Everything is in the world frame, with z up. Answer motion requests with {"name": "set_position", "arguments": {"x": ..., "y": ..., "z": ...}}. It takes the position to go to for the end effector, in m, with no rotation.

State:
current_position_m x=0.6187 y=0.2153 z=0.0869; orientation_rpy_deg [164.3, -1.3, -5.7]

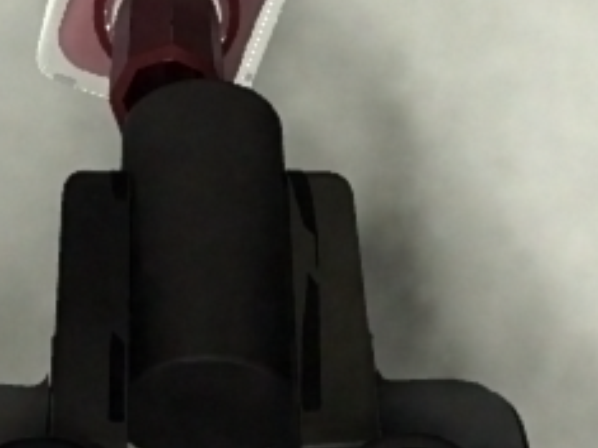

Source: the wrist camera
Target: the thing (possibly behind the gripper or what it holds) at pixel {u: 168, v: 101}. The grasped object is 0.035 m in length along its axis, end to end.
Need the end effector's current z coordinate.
0.0869 m
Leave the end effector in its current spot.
{"name": "set_position", "arguments": {"x": 0.6187, "y": 0.2153, "z": 0.0869}}
